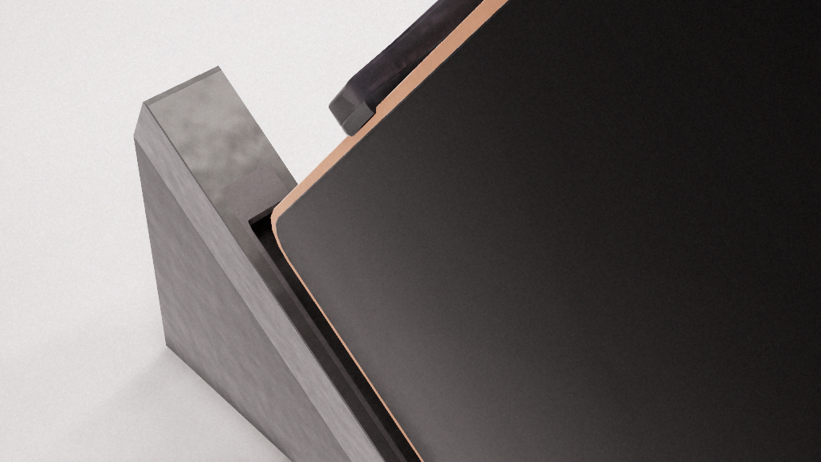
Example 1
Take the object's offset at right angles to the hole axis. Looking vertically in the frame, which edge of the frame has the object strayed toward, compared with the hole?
The bottom edge

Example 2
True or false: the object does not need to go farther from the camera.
False

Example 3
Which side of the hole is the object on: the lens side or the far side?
the lens side

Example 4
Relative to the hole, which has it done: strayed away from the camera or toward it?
toward
